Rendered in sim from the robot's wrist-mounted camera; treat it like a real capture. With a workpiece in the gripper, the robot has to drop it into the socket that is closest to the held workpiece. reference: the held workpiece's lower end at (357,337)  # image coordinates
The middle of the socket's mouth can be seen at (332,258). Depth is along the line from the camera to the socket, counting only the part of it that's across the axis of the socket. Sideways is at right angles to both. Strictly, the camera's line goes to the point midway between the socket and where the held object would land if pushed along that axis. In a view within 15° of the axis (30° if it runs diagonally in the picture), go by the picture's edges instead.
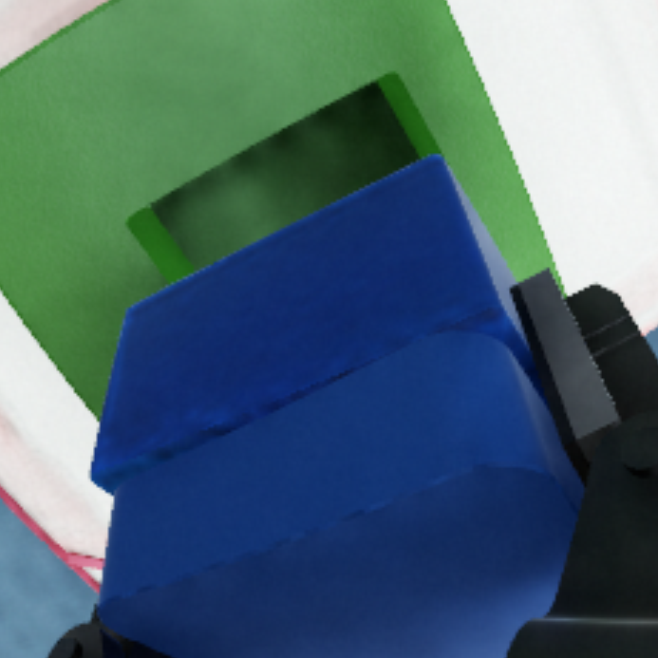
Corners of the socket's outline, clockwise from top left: (124,219), (410,62), (512,292), (265,428)
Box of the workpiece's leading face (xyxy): [125, 139, 558, 469]
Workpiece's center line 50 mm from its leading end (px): (389,578)
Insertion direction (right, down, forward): [-0.21, -0.35, 0.91]
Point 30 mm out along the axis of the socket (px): (360,311)
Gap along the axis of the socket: 29 mm
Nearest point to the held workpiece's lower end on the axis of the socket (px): (359,310)
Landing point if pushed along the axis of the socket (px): (330,280)
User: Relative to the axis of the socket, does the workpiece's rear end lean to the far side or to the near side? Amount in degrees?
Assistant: Far side, 12.9 degrees
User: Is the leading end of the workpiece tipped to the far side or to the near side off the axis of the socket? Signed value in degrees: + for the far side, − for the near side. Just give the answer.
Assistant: -12.9
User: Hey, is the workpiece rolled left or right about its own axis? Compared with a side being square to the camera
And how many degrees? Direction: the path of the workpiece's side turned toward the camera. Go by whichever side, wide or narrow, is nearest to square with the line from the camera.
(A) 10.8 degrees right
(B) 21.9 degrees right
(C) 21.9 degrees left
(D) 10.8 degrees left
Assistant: C
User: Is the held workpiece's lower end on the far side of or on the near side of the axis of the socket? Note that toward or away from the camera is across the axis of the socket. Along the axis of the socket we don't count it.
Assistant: Far side
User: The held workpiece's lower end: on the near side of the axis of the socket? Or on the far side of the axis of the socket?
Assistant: Far side
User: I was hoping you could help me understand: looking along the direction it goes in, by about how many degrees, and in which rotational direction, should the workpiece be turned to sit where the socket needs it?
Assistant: 3.5° clockwise
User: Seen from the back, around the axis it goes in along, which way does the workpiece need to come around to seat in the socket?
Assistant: Clockwise
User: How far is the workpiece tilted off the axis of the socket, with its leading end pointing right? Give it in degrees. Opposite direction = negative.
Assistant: +12.5
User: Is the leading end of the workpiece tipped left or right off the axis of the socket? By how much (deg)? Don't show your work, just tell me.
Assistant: Right, 12.5 degrees
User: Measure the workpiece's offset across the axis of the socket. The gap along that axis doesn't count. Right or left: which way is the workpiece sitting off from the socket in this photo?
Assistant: left
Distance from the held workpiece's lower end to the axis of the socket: 5 mm
